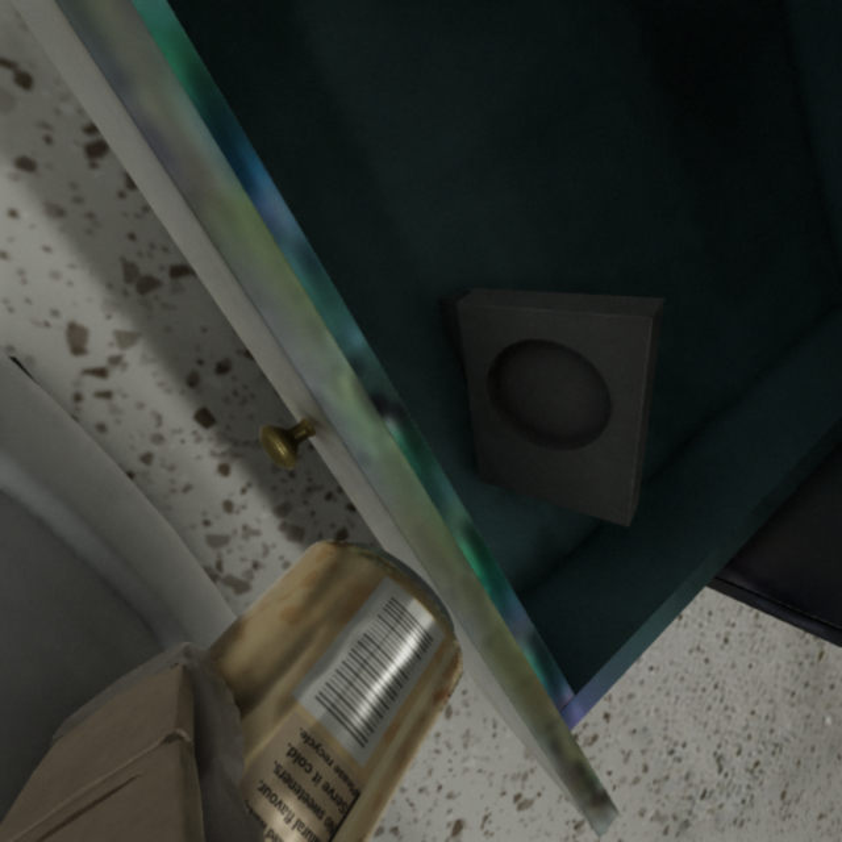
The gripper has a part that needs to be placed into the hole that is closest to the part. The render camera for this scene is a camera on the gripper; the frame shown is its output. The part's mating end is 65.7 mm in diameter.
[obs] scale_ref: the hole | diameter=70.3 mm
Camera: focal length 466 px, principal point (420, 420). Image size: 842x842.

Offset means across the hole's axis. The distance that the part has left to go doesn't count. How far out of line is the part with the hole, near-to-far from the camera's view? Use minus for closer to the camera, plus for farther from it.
-4 mm
